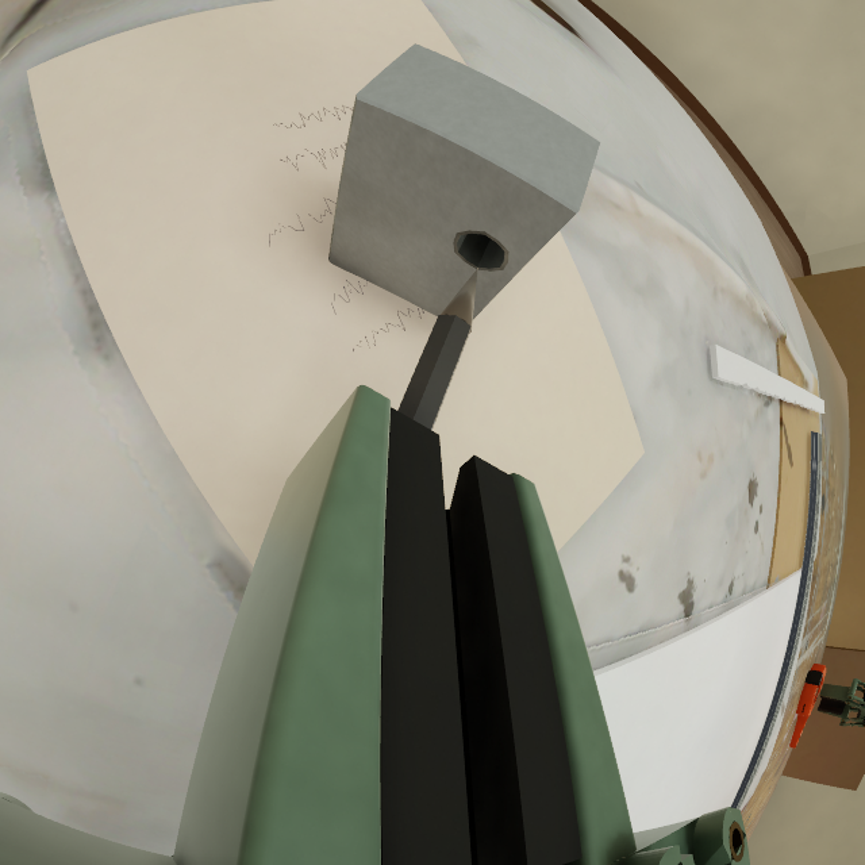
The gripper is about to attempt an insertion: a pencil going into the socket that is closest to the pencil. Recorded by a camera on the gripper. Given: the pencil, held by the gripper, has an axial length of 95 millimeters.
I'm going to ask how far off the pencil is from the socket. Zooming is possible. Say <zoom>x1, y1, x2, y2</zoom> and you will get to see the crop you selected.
<zoom>350, 190, 590, 430</zoom>
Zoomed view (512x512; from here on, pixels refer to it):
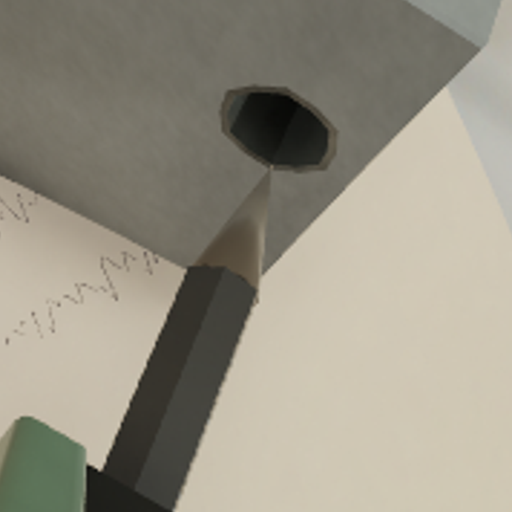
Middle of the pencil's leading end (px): (271, 166)
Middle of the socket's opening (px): (277, 130)
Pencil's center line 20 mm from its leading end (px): (201, 336)
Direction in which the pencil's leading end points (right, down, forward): [0.34, -0.89, 0.31]
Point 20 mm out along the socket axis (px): (198, 297)
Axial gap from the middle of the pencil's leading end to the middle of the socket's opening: 3 mm
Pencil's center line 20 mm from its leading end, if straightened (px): (191, 338)
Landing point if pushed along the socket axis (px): (282, 143)
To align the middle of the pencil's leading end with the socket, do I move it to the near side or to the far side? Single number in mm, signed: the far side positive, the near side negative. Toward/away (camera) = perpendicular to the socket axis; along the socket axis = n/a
-2
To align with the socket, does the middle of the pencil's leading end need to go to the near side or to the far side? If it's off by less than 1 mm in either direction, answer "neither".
Near side
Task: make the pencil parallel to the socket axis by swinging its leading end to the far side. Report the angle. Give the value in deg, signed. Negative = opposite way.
-3
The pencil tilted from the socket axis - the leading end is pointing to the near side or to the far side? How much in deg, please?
Far side, 3°
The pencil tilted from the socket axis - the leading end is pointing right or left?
Left
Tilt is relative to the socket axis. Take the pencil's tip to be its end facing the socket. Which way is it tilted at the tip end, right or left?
left
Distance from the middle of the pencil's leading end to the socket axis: 2 mm
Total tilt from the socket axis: 4°
